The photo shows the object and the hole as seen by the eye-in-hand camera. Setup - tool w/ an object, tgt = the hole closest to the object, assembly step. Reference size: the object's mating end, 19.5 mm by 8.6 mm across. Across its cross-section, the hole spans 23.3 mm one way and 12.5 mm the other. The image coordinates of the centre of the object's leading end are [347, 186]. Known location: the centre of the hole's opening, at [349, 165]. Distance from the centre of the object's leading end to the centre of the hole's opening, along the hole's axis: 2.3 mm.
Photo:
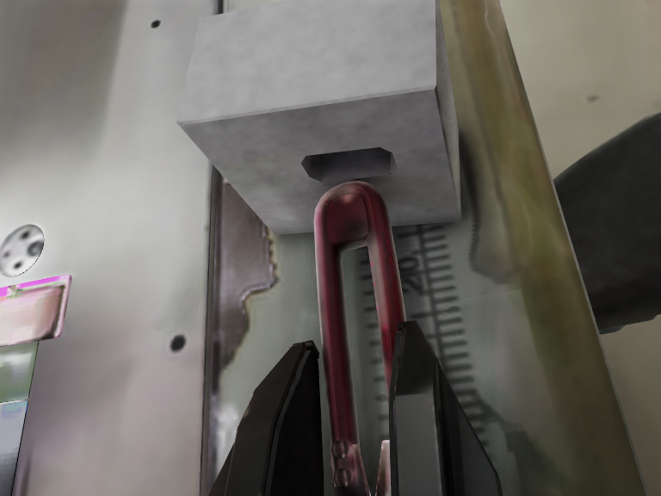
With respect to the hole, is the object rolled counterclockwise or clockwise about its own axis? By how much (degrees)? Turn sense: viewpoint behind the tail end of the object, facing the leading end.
7° counterclockwise
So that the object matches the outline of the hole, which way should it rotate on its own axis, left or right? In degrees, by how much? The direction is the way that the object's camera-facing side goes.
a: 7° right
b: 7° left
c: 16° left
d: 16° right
a
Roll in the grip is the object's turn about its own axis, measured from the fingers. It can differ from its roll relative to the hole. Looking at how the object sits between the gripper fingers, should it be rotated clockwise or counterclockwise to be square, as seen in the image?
Clockwise
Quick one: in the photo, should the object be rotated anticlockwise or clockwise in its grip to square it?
It should be rotated clockwise in its grip.
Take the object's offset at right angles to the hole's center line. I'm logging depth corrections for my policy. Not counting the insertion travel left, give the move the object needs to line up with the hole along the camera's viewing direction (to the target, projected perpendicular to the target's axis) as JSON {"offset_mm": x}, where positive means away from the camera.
{"offset_mm": -6.3}
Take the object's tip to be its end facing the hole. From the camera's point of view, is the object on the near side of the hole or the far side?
The far side.
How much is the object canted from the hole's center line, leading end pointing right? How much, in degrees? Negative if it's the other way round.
-9
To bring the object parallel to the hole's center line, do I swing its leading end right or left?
Right
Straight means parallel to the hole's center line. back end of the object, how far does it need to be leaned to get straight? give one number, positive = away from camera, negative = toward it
-3°
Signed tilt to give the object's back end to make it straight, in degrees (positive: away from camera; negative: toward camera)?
-3°
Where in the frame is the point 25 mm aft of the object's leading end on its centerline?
[357, 278]
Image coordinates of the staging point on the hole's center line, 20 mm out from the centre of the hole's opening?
[344, 237]
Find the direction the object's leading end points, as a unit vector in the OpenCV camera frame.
[-0.08, -0.93, 0.36]
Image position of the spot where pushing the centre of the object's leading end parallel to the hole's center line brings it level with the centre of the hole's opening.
[348, 178]
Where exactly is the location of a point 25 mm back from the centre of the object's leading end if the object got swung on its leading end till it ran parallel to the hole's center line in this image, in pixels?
[342, 276]
